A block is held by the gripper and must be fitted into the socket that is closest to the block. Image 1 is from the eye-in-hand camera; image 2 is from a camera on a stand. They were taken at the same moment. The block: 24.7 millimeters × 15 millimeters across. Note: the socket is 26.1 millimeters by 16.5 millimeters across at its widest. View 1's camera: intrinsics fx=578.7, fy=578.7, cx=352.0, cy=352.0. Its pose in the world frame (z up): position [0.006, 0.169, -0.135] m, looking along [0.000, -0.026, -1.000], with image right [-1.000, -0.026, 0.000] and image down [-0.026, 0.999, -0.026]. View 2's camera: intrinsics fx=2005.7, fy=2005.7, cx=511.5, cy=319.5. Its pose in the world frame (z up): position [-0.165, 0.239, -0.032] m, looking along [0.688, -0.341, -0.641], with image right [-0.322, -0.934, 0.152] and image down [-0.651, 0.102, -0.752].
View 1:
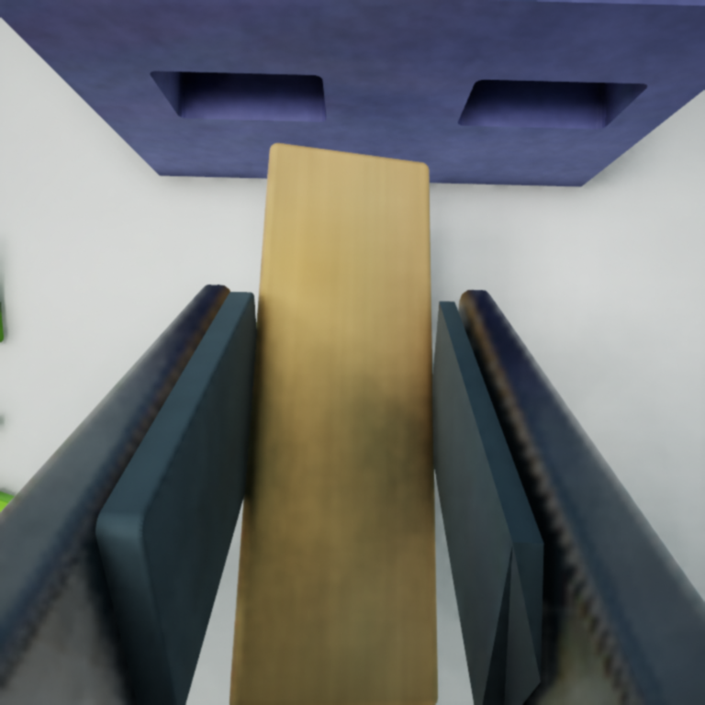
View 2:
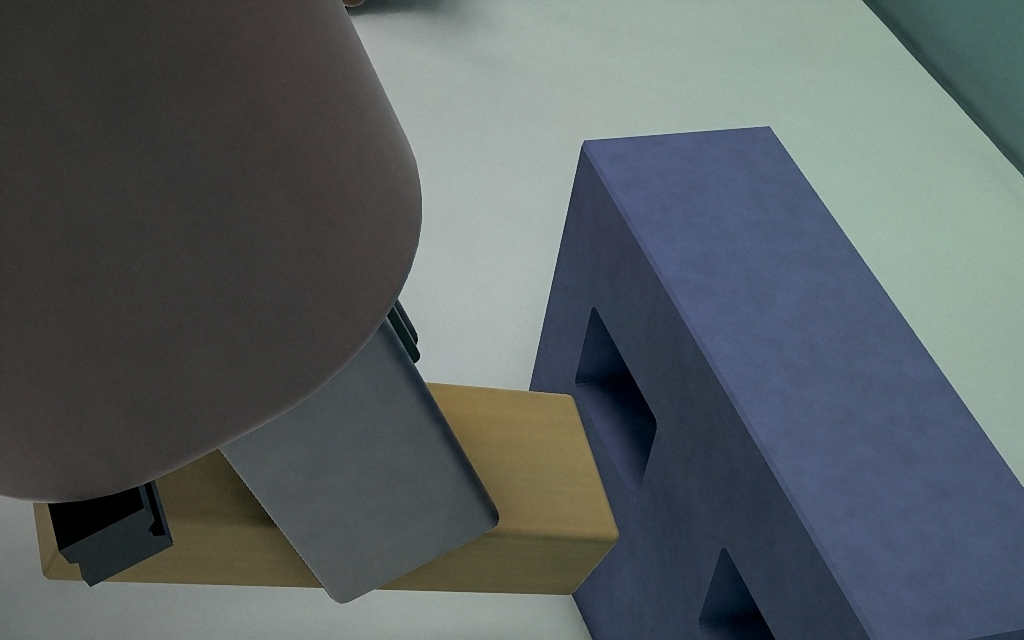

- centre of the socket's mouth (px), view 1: [244, 98]
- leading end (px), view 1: [344, 177]
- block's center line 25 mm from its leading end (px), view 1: [339, 321]
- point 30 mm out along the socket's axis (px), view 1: [239, 281]
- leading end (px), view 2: [574, 494]
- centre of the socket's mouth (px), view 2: [614, 402]
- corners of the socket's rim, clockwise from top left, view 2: [592, 303], [658, 423], [635, 505], [573, 384]
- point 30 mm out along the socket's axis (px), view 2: [420, 427]
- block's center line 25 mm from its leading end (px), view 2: [415, 485]
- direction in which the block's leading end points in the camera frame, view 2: [0.86, 0.09, 0.50]
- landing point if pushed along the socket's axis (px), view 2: [655, 482]
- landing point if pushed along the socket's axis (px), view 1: [346, 101]
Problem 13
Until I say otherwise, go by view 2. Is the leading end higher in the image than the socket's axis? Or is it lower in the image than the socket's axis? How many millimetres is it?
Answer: 12.2 mm lower
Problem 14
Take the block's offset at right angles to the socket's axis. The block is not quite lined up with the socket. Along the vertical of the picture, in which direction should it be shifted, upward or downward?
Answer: Upward
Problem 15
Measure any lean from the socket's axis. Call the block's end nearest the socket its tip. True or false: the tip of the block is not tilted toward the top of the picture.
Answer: True
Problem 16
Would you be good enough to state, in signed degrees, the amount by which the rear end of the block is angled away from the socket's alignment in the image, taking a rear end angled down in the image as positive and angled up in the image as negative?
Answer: -10°
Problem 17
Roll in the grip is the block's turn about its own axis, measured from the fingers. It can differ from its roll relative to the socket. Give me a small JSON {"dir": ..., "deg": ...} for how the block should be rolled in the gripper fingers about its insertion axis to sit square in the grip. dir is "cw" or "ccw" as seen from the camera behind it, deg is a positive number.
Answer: {"dir": "ccw", "deg": 11}
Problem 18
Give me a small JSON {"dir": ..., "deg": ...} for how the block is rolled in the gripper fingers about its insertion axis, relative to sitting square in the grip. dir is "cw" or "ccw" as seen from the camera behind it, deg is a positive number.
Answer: {"dir": "cw", "deg": 11}
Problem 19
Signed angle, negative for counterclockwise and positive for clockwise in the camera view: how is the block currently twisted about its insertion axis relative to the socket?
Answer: 10°
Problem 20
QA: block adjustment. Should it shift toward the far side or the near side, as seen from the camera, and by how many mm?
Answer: Far side, 11.2 mm
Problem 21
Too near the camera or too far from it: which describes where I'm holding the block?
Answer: Too near the camera.
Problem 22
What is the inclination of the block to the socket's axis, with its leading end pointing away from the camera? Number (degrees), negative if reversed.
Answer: 11
